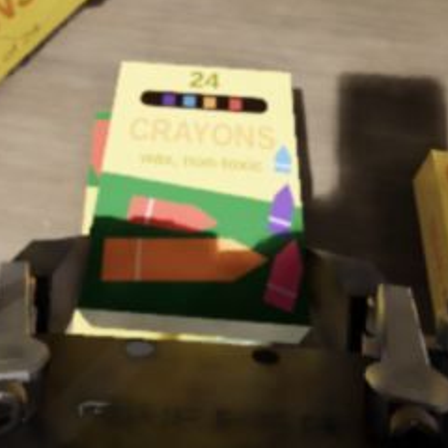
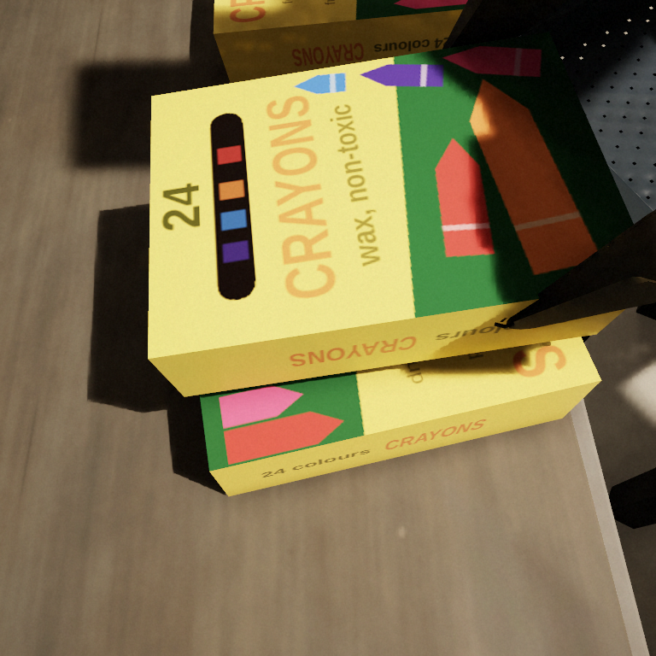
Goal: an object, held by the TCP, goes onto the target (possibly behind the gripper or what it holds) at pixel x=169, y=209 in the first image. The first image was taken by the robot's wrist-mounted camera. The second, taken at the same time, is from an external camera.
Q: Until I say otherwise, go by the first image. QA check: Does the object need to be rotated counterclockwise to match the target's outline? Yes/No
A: Yes
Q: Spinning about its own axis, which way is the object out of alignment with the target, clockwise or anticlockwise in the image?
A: It's out clockwise.
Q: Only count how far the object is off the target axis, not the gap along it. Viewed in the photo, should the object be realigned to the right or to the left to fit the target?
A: Left
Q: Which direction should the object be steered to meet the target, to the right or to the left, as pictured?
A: It should be steered to the left.
